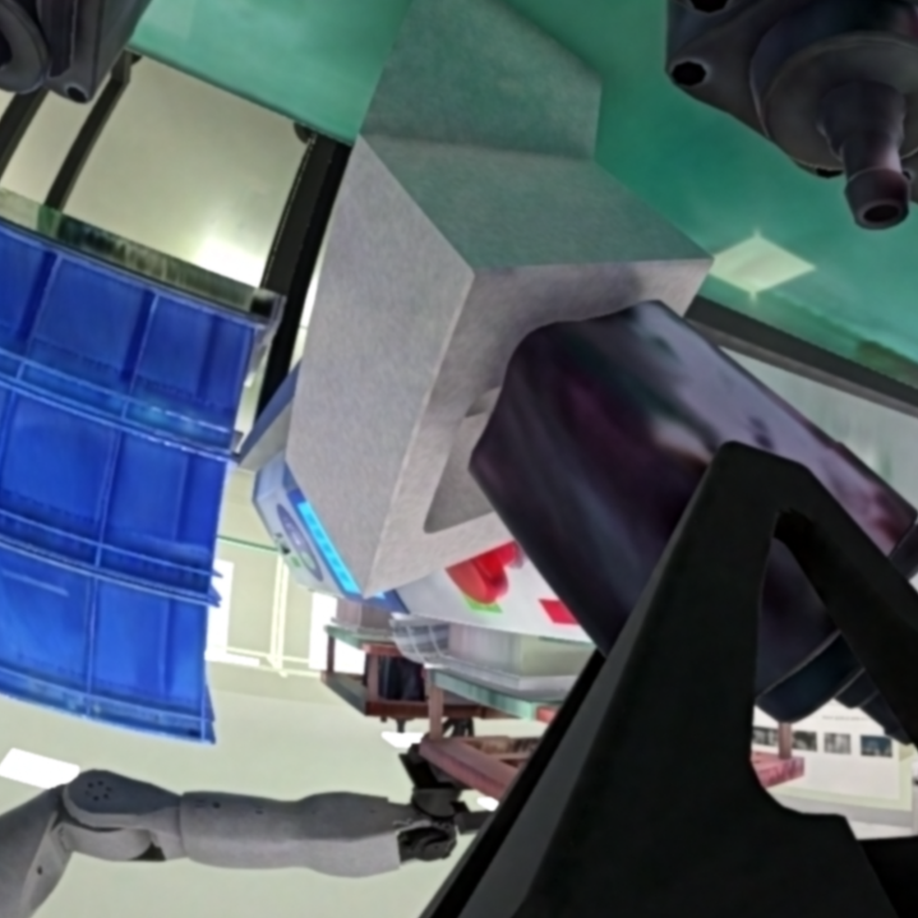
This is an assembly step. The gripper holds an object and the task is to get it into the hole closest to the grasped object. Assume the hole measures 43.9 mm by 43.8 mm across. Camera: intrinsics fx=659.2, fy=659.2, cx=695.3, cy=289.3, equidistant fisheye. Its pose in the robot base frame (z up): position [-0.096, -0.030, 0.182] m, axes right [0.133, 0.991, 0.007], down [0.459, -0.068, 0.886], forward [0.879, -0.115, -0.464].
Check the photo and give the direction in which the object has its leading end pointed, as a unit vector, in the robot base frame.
[-0.04, -0.69, -0.72]
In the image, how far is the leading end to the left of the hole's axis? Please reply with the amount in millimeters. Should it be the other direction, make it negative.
-14.5
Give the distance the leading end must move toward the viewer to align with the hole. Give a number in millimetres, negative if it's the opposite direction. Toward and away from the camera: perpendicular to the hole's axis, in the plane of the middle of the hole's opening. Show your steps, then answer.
Leading end at (564, 384), hole at (524, 449)
Gap along the axis ≈ 4.0 mm
Pushed straight in, it lands at (551, 370)
Its miss has a component of 41.4 px toward the viewer
Scale that way ≈ 2.24 px/mm
Offset = 41.4 / 2.24 = 18.5 mm
=> -18.5
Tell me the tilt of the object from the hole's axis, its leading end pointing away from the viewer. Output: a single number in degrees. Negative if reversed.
-3
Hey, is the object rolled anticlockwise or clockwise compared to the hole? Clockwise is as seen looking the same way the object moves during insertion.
Anticlockwise
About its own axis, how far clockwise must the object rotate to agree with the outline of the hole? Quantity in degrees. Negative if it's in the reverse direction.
4
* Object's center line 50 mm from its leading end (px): (755, 581)
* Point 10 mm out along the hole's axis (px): (553, 482)
